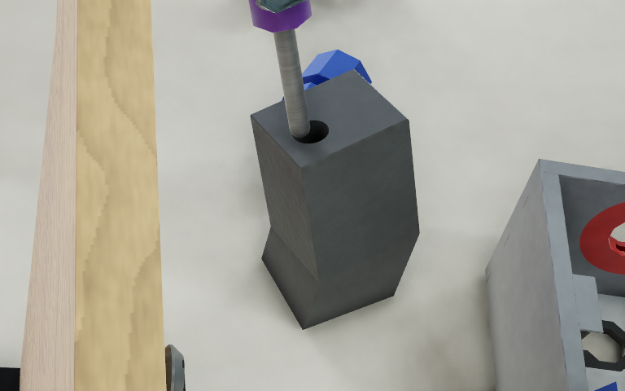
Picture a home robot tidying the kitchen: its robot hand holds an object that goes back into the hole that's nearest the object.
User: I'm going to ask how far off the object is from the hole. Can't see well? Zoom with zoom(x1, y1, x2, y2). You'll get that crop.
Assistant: zoom(210, 50, 370, 210)
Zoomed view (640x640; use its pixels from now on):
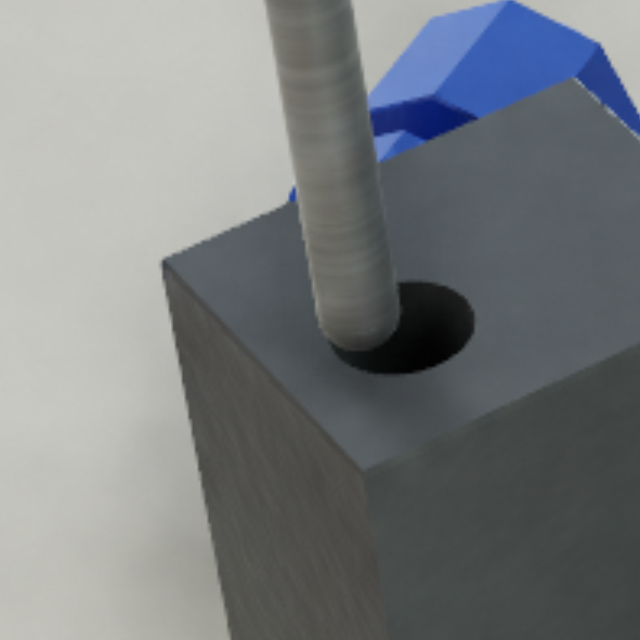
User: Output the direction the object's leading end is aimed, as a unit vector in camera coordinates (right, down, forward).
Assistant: [0.12, 0.75, 0.65]
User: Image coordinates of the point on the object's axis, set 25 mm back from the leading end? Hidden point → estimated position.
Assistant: [318, 63]
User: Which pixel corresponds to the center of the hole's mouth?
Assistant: [401, 327]
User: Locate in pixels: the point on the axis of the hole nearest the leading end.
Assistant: [400, 317]
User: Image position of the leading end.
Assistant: [363, 341]
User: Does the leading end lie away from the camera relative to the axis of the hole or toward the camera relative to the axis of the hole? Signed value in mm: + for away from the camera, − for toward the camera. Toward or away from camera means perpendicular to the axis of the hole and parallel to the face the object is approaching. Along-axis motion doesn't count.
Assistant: -2.2
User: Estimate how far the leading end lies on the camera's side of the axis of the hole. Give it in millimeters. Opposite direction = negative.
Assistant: 2.2
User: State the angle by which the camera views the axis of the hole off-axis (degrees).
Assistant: 51°
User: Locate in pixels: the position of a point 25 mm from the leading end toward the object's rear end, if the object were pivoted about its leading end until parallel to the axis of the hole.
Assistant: [319, 64]
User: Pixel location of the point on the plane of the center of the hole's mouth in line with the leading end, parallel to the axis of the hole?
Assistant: [365, 352]
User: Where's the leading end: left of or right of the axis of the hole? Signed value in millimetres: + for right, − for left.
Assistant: -2.9
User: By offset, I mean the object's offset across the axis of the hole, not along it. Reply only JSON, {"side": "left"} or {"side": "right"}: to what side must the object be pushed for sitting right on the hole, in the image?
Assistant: {"side": "right"}
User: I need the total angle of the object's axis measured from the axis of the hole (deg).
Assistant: 0°
